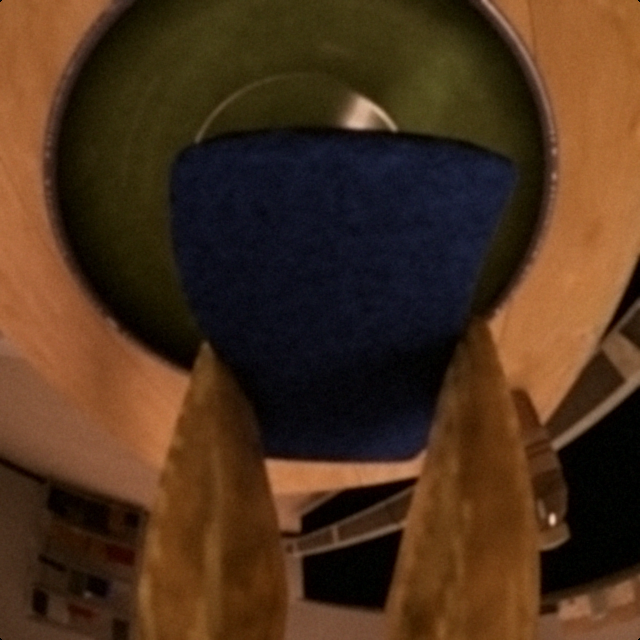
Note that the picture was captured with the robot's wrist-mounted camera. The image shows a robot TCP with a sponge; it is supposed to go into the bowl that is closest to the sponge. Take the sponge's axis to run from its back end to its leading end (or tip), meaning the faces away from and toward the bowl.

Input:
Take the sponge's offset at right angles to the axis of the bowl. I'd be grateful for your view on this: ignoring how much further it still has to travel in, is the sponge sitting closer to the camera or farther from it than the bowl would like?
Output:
farther
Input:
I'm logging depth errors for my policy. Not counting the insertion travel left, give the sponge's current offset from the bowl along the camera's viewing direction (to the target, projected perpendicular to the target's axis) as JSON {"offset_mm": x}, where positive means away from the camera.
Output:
{"offset_mm": 19.4}
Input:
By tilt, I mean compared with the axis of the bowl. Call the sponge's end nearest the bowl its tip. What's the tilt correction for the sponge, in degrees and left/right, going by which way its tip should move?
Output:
5° left
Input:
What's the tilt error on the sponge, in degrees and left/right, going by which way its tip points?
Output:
5° right
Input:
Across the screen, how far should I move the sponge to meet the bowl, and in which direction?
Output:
11.1 mm to the left
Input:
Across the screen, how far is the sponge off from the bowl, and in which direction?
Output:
11.1 mm to the right
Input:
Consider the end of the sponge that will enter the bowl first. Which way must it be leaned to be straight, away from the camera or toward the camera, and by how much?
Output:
Toward the camera, 4°
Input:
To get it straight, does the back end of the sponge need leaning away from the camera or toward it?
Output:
Away from the camera
